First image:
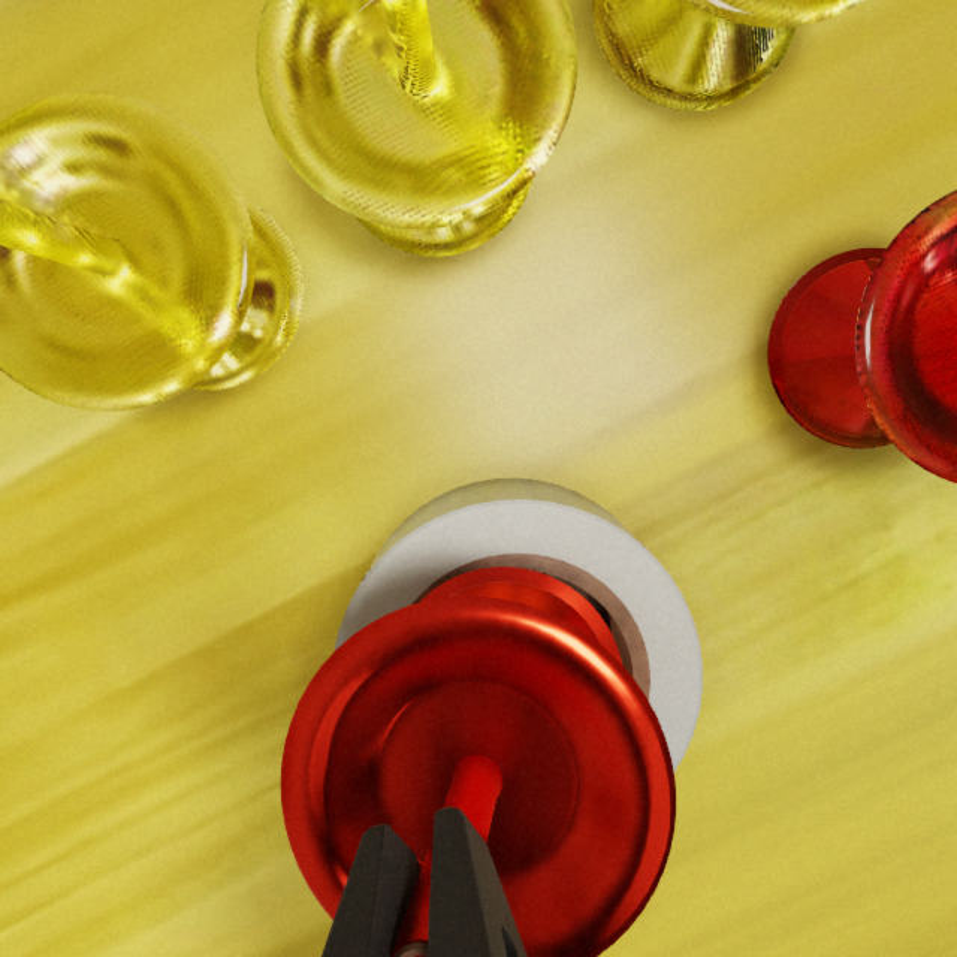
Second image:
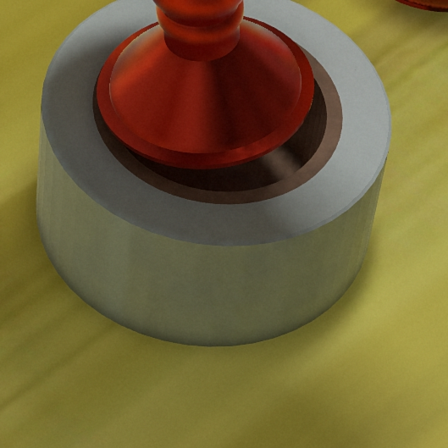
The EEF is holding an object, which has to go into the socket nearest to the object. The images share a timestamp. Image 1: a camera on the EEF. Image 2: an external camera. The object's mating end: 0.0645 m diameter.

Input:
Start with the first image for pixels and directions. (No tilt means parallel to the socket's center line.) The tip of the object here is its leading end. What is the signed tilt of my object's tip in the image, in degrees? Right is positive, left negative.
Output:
6°

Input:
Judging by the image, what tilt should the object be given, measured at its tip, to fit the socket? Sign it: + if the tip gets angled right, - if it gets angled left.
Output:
-6°

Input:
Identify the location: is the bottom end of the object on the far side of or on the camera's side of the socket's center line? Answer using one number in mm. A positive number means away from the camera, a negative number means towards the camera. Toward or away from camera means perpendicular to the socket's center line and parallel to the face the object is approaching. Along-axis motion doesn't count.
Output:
-3

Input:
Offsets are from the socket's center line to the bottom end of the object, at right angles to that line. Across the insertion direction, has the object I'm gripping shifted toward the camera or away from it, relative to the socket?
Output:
It has shifted toward the camera.

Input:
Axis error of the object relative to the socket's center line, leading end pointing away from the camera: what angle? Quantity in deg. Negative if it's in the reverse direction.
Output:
6

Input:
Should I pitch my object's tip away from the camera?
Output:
No.
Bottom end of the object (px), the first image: (505, 682)
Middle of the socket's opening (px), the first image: (517, 683)
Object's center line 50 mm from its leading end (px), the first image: (486, 746)
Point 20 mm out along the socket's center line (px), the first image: (521, 712)
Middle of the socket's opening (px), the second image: (218, 107)
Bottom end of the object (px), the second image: (206, 91)
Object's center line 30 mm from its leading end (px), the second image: (200, 17)
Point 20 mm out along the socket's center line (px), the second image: (224, 62)
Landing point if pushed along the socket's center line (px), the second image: (204, 103)
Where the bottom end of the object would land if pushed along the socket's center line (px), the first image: (504, 675)

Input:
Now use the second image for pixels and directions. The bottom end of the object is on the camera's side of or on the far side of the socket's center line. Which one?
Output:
Far side

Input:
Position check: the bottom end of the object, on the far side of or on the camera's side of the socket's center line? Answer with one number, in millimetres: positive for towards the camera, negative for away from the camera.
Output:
-1
